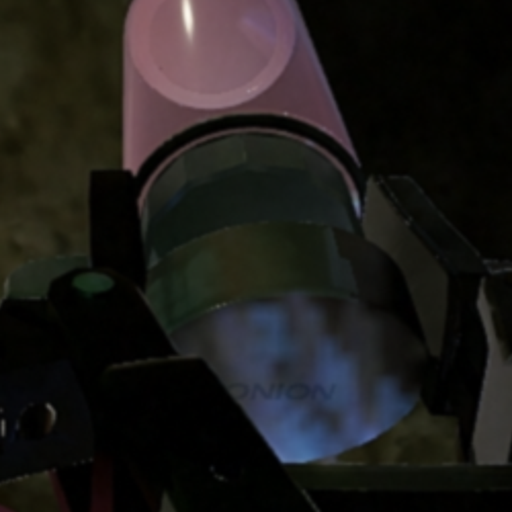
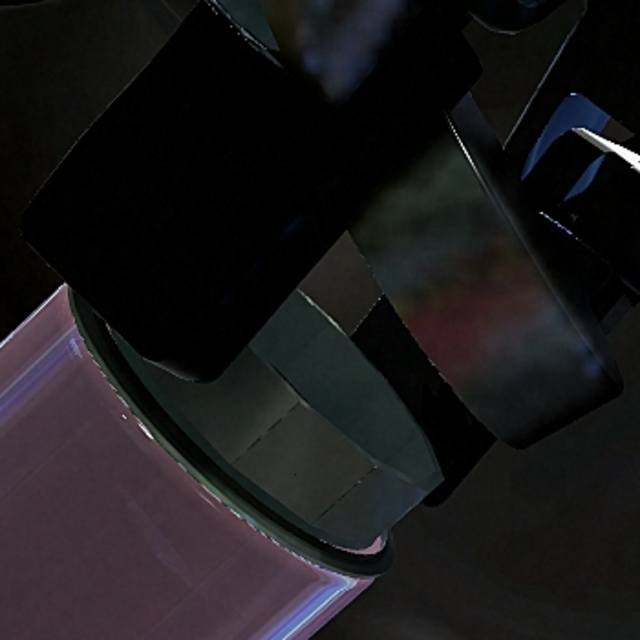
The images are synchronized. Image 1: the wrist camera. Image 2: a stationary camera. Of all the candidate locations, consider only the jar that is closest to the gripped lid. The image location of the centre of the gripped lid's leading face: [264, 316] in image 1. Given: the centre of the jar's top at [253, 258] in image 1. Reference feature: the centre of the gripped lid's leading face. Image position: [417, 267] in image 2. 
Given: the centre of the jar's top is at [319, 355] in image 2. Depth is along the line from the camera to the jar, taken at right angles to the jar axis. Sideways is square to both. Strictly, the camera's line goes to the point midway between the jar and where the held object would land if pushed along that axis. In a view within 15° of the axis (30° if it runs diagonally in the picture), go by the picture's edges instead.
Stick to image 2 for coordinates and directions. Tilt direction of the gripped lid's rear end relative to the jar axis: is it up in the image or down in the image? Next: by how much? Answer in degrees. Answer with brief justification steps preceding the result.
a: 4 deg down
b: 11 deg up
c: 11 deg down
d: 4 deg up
Leading end at [417, 267]
10 mm back along its center line: [500, 218]
If it were straight, that would be at [489, 202]
The difference has a component of 19.5 px down in the image
At about 10.14 px/mm, that's 19.5 / 10.14 = 1.9 mm
Its rear end leans asin(1.9 / 10) = 11° that way, so its leading end points up in the image
So: c
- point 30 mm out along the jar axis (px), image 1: [279, 394]
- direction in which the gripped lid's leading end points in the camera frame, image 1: [-0.02, -0.63, 0.78]
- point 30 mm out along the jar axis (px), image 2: [532, 161]
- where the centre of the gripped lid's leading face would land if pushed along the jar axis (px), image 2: [320, 356]
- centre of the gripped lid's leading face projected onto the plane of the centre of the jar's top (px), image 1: [253, 259]
